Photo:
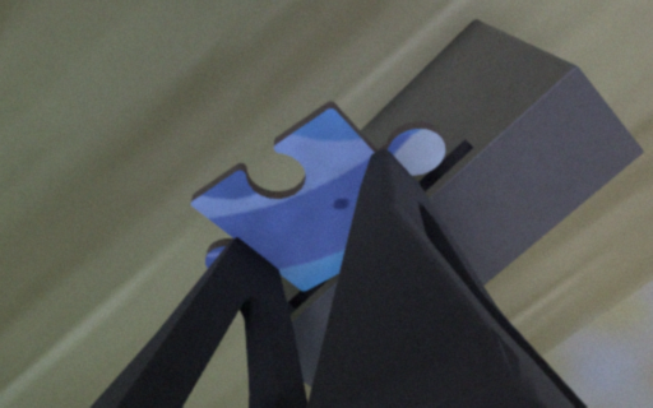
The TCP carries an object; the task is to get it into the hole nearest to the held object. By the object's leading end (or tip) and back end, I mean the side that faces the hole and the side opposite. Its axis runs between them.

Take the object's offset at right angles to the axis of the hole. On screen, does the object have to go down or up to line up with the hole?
Up
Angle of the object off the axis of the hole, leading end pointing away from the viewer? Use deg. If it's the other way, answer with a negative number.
9
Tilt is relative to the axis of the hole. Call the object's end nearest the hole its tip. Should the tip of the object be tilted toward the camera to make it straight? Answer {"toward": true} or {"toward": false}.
{"toward": true}
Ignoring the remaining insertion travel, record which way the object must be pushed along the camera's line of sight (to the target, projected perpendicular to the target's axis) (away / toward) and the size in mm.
Away, 15 mm
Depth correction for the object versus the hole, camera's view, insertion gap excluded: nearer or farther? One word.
farther
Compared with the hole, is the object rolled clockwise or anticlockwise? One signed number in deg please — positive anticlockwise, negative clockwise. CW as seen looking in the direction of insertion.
-15
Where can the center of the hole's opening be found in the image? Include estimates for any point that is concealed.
(374, 230)
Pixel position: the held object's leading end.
(366, 254)
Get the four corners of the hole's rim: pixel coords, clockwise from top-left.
(287, 302), (465, 139), (473, 147), (288, 316)
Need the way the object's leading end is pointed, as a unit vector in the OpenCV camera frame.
[0.62, 0.57, 0.54]
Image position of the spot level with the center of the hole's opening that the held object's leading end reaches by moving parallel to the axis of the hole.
(380, 266)
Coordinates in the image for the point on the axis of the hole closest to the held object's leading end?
(361, 219)
